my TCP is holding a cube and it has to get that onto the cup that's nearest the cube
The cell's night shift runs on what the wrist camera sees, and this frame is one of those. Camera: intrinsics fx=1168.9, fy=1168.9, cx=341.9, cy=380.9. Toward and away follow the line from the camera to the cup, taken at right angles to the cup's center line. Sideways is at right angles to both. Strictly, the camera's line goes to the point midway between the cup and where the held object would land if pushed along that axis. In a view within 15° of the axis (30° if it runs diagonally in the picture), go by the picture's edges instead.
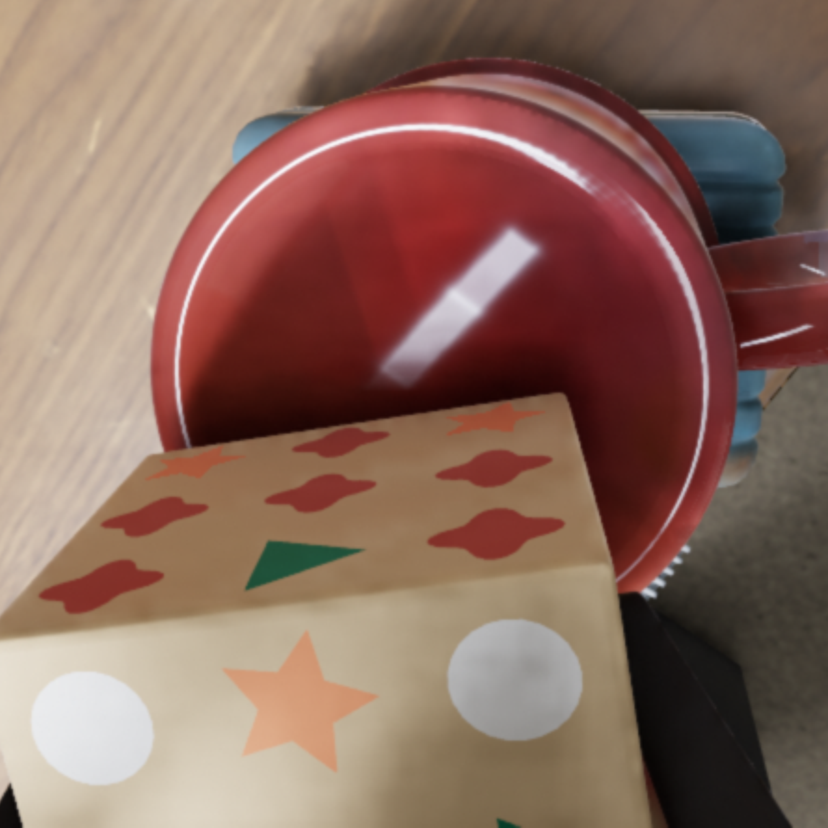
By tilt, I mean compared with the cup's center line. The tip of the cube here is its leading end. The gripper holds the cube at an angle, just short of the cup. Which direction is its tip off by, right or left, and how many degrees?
Left, 5 degrees

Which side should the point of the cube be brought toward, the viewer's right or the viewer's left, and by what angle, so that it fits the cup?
The viewer's right, 5°
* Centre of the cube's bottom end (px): (387,618)
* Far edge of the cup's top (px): (318,635)

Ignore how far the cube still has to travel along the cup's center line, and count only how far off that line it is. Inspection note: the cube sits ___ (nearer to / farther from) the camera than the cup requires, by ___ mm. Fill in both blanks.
Farther from, 29 mm

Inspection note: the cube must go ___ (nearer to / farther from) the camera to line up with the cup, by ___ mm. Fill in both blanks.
Nearer to, 29 mm
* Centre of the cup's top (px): (427,392)
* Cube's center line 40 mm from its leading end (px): (357,786)
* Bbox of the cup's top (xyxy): [147, 88, 736, 661]
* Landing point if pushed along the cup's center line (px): (396,596)
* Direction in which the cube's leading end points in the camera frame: [0.12, -0.24, 0.96]
